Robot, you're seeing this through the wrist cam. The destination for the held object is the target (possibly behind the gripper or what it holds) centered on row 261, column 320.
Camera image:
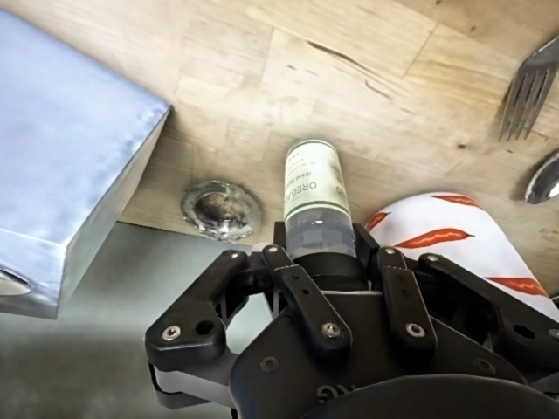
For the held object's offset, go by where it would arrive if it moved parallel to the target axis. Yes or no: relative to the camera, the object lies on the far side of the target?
Yes

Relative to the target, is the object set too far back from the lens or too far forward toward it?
Too far back from the lens, 3.5 mm.

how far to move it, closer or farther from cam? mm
closer, 3.5 mm
